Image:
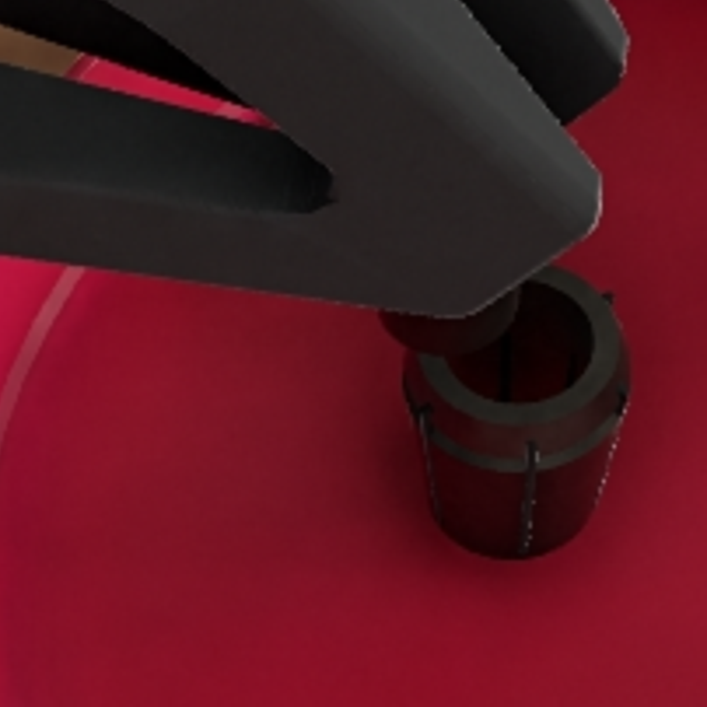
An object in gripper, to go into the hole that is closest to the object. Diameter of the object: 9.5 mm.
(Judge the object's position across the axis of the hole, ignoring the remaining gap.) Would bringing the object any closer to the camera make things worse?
No

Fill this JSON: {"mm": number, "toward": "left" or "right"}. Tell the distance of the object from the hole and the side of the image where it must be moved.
{"mm": 4.8, "toward": "right"}

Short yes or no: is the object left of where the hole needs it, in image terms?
Yes

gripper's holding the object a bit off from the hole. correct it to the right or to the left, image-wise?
to the right
